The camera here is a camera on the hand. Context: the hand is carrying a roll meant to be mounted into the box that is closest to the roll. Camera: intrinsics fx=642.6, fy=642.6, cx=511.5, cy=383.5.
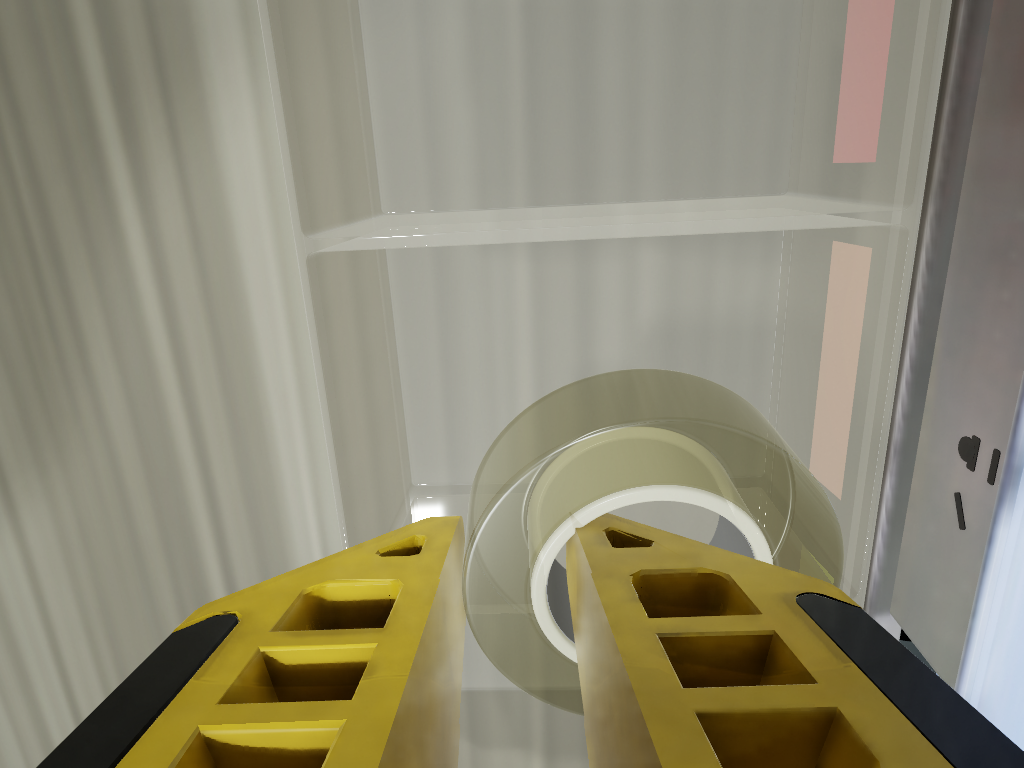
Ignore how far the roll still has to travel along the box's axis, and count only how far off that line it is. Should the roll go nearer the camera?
Yes
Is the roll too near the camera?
No
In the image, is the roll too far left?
No
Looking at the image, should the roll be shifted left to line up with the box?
Yes
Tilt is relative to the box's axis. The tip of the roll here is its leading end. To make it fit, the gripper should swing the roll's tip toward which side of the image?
Right
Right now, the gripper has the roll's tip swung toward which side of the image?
Left
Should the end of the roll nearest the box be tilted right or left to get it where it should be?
right
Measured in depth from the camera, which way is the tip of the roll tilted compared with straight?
Toward the camera
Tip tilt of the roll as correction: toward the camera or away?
As correction, the tip should be tilted 6° away from the camera.
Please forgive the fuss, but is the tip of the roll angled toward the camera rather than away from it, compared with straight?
Yes
